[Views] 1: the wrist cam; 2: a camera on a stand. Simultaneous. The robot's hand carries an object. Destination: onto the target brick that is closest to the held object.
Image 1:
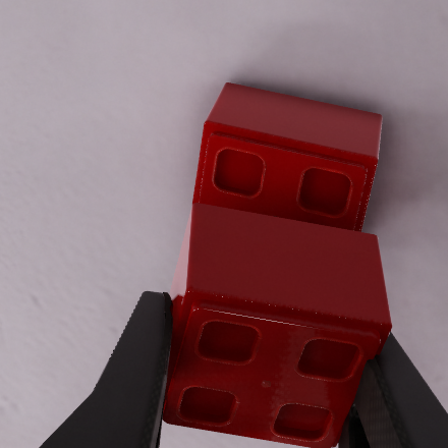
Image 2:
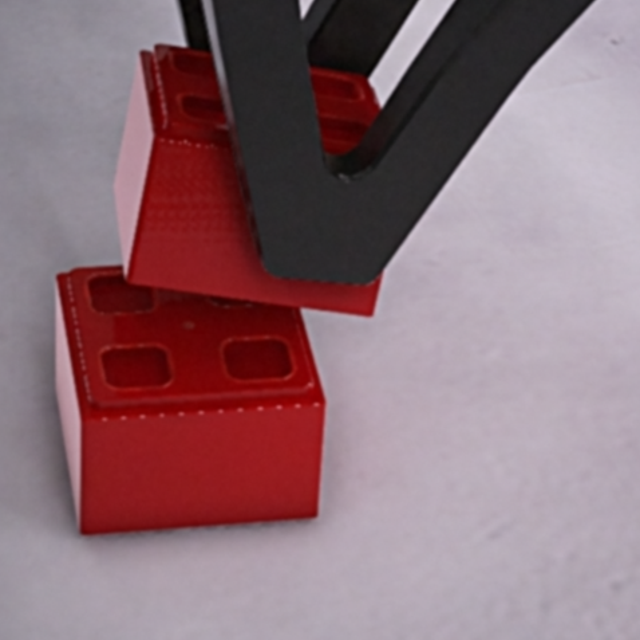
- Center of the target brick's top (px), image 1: (274, 219)
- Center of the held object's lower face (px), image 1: (264, 283)
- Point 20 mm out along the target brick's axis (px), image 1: (256, 281)
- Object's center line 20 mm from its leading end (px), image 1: (266, 378)
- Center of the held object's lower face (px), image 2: (239, 250)
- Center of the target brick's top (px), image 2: (188, 324)
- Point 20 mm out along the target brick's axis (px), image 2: (192, 196)
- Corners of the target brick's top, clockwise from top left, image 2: (65, 265), (280, 253), (317, 386), (89, 401)
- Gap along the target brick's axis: 10.6 mm
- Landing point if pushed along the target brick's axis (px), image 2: (236, 317)
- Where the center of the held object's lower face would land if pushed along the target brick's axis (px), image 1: (273, 250)
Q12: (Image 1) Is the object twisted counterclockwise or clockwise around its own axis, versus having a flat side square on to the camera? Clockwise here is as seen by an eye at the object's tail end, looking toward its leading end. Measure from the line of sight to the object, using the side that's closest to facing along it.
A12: Clockwise
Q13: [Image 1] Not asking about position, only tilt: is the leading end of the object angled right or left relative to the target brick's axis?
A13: Left
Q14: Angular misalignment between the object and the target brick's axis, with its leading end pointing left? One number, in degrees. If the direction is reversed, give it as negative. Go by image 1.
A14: 12
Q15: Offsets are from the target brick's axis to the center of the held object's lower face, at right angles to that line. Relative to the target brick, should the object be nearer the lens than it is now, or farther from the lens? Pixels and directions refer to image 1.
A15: Nearer
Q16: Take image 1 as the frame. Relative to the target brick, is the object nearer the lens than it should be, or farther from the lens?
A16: Farther
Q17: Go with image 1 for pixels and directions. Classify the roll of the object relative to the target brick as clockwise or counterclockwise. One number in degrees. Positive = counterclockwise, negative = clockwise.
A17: -5
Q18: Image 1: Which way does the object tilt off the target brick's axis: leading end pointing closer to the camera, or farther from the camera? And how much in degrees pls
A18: Closer, 10°
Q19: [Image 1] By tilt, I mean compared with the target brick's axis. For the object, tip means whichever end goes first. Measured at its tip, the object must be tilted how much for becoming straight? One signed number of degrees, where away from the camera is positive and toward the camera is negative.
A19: +10°
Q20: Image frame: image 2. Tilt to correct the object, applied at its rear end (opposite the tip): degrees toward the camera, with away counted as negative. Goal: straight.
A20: 13°
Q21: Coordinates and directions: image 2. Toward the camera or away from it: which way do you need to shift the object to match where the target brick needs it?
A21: Toward
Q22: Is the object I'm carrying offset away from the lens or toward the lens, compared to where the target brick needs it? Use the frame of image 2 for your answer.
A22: It's offset away from the lens.
